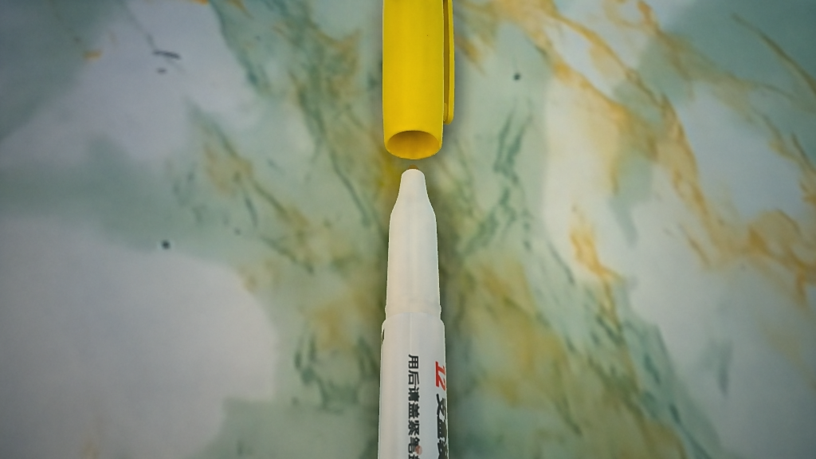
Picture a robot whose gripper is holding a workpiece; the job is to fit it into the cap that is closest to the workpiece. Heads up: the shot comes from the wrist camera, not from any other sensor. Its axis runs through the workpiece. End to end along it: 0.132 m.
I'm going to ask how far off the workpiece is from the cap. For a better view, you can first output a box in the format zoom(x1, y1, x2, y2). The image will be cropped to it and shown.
zoom(280, 70, 520, 310)
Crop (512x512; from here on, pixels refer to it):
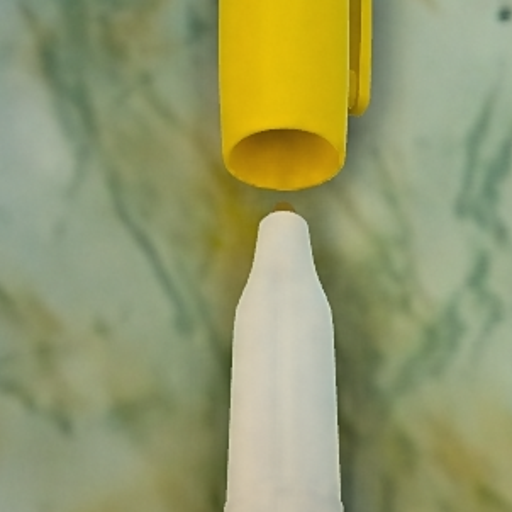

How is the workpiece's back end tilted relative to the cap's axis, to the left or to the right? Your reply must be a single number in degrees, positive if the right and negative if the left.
0

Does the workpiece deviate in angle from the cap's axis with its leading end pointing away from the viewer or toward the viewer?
away

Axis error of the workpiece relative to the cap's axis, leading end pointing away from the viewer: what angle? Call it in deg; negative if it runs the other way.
7

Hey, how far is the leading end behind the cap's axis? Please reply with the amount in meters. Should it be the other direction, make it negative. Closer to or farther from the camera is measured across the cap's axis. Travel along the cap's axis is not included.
0.0016
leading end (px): [283, 202]
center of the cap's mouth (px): [284, 159]
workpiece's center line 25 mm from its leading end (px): [283, 456]
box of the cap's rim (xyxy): [230, 129, 338, 188]
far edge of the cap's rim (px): [284, 188]
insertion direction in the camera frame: [0.00, -0.90, 0.44]
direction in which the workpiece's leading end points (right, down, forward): [0.00, -0.83, 0.55]
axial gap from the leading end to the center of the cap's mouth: 0.0033 m
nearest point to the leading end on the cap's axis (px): [284, 192]
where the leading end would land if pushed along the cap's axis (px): [283, 169]
